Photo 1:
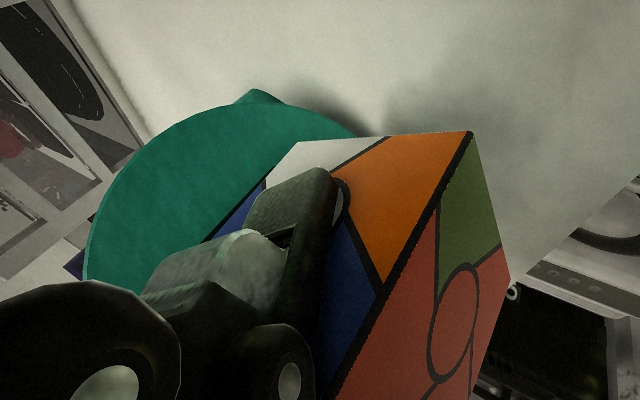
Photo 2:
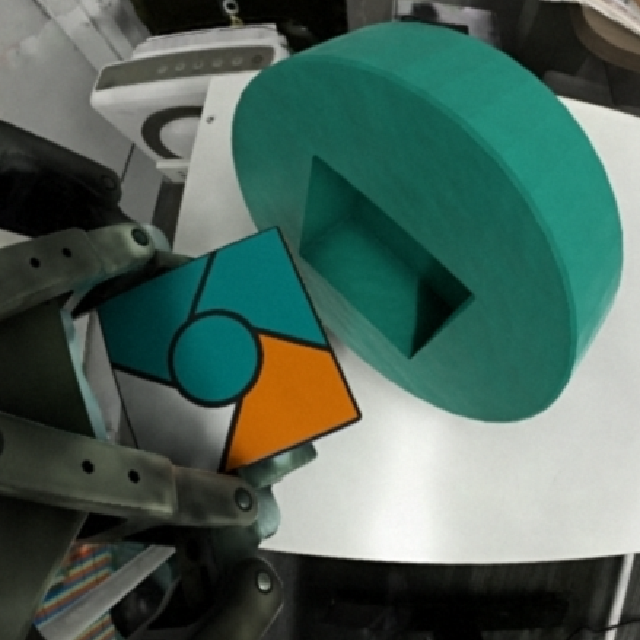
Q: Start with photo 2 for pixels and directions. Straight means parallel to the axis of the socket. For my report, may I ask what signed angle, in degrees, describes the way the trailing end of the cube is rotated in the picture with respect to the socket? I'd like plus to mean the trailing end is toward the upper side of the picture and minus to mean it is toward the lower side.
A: +20°

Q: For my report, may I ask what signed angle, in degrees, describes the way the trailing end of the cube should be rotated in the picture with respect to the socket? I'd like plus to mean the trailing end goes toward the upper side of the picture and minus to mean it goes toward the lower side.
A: -20°

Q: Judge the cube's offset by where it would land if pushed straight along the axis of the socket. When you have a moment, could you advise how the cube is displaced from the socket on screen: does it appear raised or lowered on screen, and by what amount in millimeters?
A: Lowered, 5.9 mm

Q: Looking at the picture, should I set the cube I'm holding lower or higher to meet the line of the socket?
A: higher

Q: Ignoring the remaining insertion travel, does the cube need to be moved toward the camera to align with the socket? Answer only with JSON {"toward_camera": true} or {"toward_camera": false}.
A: {"toward_camera": true}

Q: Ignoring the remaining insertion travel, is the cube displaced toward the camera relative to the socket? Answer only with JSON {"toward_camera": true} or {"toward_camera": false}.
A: {"toward_camera": false}

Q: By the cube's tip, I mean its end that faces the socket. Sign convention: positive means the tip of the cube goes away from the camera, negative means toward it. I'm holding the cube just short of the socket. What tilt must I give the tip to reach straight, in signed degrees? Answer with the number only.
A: 12

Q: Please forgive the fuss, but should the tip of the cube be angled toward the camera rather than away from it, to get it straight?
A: No

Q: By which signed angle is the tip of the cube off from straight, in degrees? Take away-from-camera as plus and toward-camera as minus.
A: -12°
